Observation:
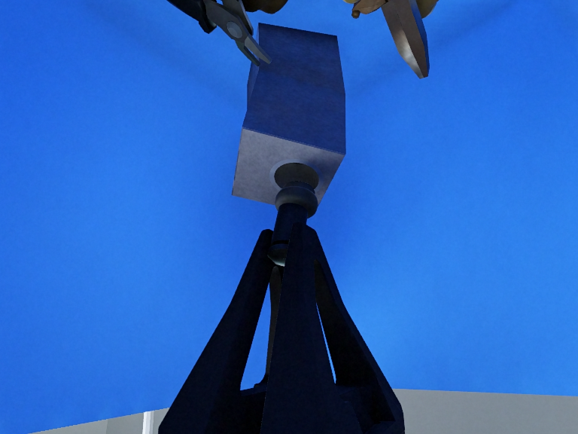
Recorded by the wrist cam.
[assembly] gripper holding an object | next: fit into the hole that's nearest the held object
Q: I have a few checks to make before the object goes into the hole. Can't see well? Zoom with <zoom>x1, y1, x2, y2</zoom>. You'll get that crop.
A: <zoom>260, 140, 380, 260</zoom>
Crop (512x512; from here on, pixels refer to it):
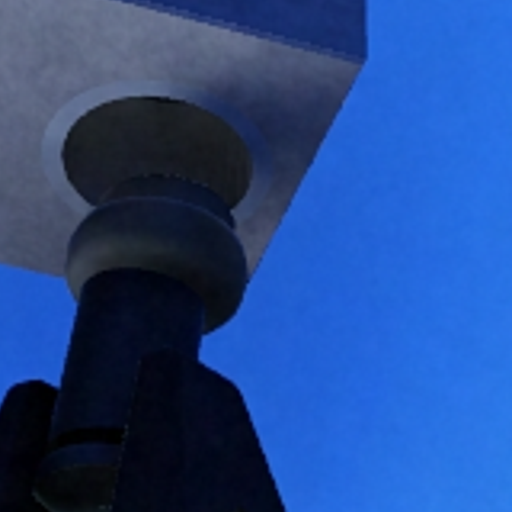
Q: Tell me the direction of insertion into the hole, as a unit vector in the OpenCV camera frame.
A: [0.10, -0.80, 0.59]
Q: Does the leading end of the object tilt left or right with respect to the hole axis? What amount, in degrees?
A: 1 degree right
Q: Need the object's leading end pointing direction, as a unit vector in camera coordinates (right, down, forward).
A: [0.13, -0.80, 0.59]
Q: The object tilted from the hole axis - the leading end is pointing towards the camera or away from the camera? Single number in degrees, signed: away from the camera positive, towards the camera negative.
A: 0
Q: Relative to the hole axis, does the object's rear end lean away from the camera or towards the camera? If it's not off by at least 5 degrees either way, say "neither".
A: neither
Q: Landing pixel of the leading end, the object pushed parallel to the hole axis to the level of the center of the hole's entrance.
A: [172, 154]
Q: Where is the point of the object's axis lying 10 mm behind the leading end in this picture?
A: [155, 287]
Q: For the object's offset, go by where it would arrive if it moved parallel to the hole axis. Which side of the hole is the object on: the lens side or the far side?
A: the lens side
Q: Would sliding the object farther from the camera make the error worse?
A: No
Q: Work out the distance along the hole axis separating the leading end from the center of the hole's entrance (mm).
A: 8.6
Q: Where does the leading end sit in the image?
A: [166, 213]
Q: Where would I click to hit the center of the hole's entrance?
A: [157, 165]
